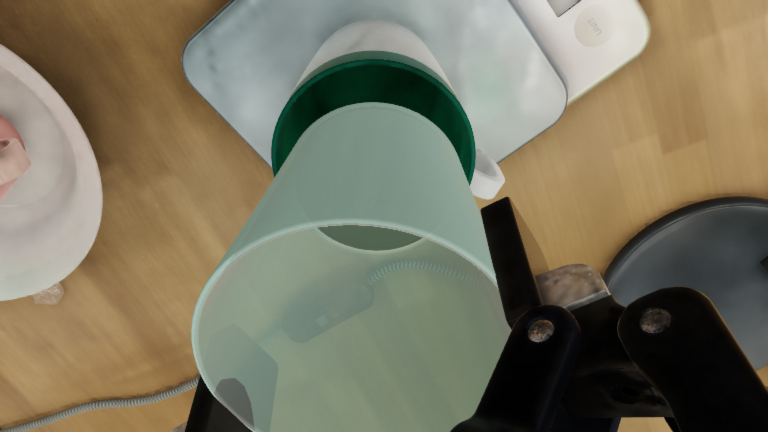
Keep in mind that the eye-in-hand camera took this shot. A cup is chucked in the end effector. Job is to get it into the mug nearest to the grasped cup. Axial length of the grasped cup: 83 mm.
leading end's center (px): [374, 181]
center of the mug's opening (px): [373, 162]
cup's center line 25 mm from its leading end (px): [371, 221]
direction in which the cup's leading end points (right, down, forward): [0.03, -0.54, 0.84]
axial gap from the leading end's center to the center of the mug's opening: 17 mm
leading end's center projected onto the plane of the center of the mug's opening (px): [375, 161]
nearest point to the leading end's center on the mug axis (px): [373, 181]
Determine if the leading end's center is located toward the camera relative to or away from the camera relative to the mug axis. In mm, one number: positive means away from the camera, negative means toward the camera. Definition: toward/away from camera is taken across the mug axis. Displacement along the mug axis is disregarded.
0
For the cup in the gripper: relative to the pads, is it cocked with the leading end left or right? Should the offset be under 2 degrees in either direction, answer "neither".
neither
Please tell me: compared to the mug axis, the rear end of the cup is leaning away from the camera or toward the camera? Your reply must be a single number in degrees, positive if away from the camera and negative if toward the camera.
5
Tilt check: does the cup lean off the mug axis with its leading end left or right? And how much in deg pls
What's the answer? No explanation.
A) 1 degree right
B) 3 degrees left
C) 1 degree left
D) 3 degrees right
D
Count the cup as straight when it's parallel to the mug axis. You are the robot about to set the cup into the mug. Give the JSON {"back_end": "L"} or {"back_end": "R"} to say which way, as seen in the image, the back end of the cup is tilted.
{"back_end": "L"}
